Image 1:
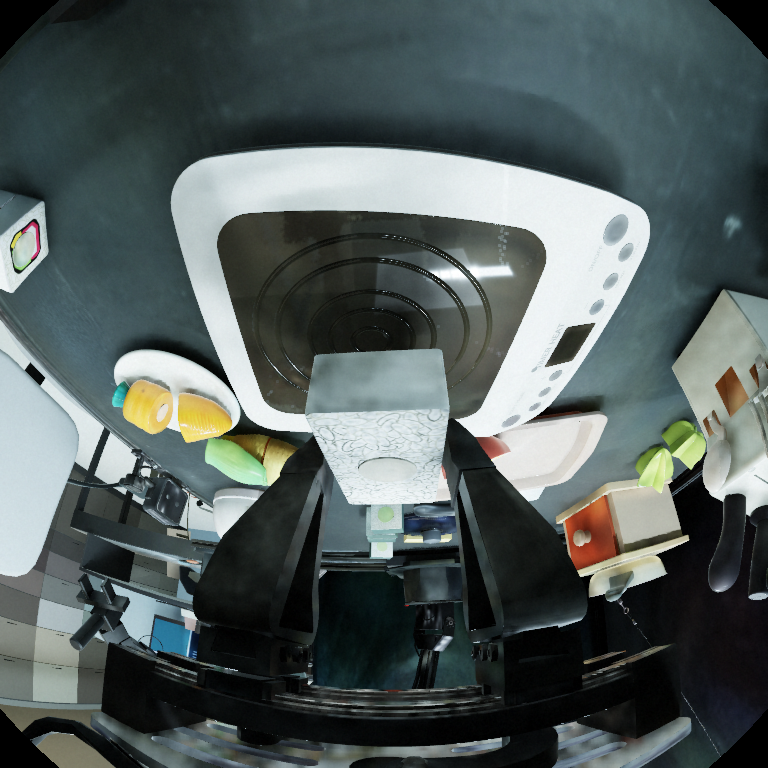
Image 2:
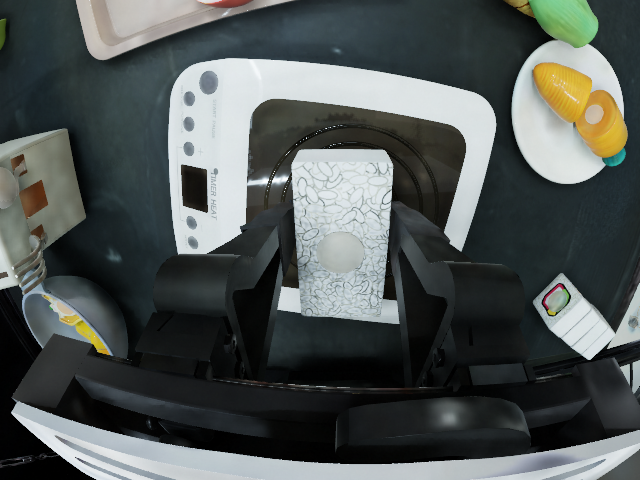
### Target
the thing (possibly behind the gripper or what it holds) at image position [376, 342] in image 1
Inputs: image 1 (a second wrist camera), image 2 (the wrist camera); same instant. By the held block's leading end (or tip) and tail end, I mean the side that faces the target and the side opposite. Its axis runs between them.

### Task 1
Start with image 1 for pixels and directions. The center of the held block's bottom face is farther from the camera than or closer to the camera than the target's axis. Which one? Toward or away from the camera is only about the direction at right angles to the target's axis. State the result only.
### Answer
farther

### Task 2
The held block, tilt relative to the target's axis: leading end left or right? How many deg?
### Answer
0 degrees

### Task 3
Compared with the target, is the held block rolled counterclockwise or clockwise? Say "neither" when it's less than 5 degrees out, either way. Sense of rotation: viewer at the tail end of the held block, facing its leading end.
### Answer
counterclockwise

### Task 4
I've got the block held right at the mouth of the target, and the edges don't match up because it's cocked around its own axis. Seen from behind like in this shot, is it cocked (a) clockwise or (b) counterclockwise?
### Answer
b
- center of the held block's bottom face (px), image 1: (386, 418)
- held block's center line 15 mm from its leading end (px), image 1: (386, 455)
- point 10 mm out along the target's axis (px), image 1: (375, 361)
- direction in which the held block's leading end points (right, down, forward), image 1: [0.01, -0.79, 0.62]
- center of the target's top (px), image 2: (348, 212)
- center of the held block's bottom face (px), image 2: (342, 226)
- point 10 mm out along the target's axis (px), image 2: (348, 220)
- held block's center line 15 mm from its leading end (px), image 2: (342, 242)
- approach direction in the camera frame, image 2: [0.06, -0.47, 0.88]
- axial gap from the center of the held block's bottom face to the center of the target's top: 31.6 mm
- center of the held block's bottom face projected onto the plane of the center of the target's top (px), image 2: (342, 201)
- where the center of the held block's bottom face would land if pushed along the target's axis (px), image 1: (386, 353)
